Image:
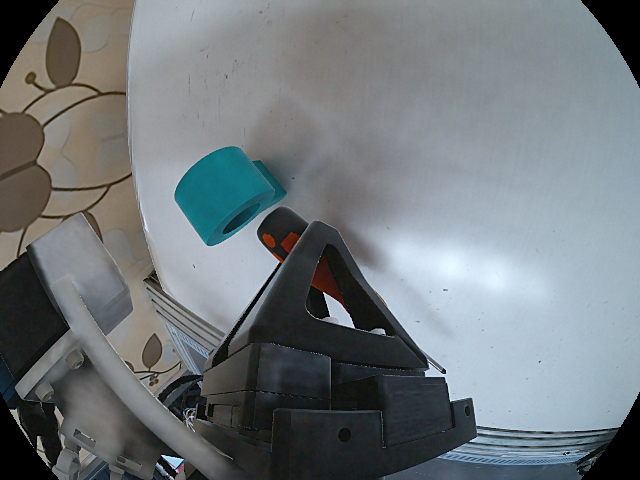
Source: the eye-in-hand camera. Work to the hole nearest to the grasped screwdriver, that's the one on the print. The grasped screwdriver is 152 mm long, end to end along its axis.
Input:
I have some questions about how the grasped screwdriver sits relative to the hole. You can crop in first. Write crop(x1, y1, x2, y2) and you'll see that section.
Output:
crop(200, 140, 390, 330)
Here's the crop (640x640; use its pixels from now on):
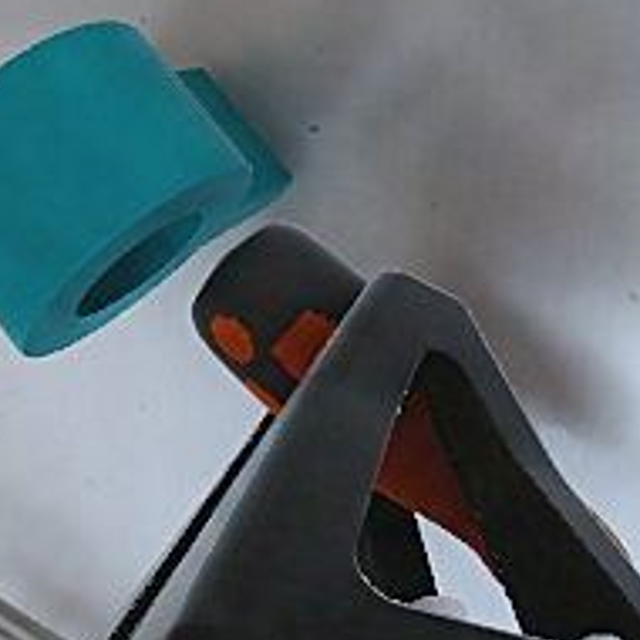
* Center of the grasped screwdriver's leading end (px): (225, 259)
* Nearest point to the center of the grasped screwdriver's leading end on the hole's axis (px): (172, 307)
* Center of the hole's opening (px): (140, 265)
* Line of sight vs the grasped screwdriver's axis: 81°

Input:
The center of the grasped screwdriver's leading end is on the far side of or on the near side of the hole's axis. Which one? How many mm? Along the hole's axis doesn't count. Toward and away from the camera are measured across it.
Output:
Can't tell exactly from this view: probably between 8 mm to the near side and 3 mm to the far side. I'd look again from closer, or from another side.
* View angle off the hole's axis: 78°
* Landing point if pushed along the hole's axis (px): (191, 217)

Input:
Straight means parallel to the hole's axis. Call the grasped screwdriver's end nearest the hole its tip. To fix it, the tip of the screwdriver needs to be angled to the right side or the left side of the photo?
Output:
It needs to be angled to the right side.
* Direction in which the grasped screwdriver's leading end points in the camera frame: [-0.74, -0.67, -0.06]
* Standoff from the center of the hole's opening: 9 mm
